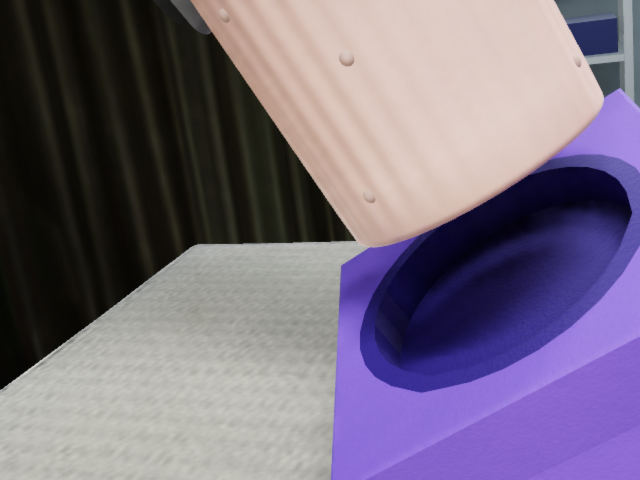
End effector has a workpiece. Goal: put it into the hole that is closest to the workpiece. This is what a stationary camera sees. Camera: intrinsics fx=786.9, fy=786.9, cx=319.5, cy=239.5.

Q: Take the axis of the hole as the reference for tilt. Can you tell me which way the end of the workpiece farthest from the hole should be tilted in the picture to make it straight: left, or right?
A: Left

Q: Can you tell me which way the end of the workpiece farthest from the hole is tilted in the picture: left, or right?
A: Right

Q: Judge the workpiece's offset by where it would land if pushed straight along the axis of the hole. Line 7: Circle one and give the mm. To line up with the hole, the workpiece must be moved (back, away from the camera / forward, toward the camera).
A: Forward, toward the camera, 3.6 mm

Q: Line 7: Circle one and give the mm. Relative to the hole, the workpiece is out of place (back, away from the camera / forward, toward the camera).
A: Back, away from the camera, 3.6 mm

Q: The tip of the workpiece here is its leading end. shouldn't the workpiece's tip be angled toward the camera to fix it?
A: no

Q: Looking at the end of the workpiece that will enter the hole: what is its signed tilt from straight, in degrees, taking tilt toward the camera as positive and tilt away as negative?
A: 12°
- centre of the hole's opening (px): [491, 263]
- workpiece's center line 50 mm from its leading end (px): [378, 11]
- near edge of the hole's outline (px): [539, 334]
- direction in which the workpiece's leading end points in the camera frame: [0.54, 0.82, 0.16]

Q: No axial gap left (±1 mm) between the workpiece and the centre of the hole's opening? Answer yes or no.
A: no
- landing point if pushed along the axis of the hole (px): [521, 234]
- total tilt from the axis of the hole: 13°
